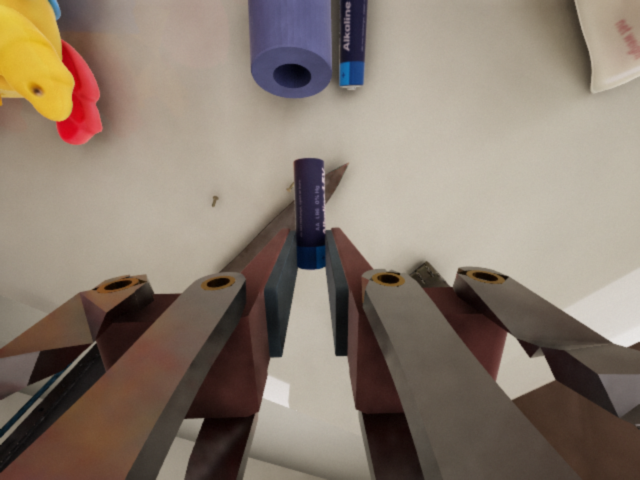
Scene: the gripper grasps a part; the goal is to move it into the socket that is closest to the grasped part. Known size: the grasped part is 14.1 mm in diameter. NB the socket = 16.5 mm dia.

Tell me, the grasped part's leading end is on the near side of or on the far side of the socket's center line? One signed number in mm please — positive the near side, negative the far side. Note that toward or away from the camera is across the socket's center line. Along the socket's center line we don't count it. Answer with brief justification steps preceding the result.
Leading end at [308, 160], socket at [292, 76]
Gap along the axis ≈ 35.5 mm
Pushed straight in, it lands at [306, 79]
Its miss has a component of 2.0 px to the far side
Scale that way ≈ 1.46 px/mm
Offset = 2.0 / 1.46 = 1.4 mm
So: -1.4
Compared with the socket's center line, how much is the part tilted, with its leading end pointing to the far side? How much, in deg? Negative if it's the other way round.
-4
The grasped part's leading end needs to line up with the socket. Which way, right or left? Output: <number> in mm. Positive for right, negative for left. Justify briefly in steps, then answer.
Leading end at [308, 160], socket at [292, 76]
Gap along the axis ≈ 35.5 mm
Pushed straight in, it lands at [306, 79]
Its miss has a component of 14.4 px right
Scale that way ≈ 2.29 px/mm
Offset = 14.4 / 2.29 = 6.3 mm
So: -6.3
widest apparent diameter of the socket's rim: 38 px
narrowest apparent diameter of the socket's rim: 24 px
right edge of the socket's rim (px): [311, 77]
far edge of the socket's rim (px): [293, 88]
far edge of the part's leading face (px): [308, 163]
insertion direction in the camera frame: [-0.02, -1.00, -0.06]
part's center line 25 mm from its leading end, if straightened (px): [310, 216]
